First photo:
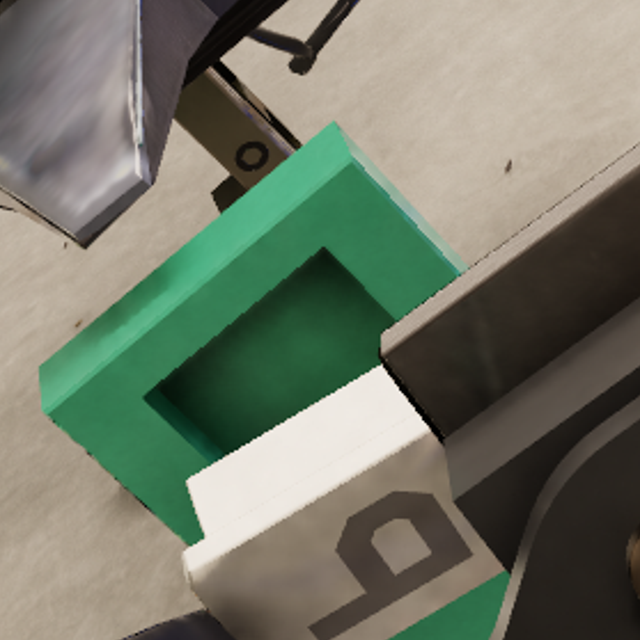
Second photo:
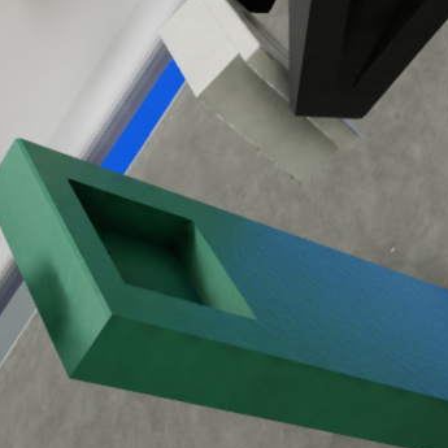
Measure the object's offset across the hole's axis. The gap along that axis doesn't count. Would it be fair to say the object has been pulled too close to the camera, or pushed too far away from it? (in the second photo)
pulled
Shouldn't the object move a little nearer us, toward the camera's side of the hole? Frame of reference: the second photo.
No
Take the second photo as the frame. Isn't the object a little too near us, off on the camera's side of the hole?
Yes
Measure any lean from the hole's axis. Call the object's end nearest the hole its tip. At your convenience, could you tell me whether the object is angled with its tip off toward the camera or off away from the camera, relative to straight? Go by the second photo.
Toward
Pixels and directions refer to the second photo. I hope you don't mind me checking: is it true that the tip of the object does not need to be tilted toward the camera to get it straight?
Yes
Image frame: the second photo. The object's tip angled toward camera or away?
toward
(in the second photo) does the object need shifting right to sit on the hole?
yes
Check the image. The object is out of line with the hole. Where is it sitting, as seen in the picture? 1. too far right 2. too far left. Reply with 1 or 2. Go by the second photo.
2
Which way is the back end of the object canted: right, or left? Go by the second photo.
It's canted right.
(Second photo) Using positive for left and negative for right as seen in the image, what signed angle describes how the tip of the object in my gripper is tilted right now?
10°
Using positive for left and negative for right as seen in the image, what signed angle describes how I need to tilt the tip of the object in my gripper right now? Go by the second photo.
-10°
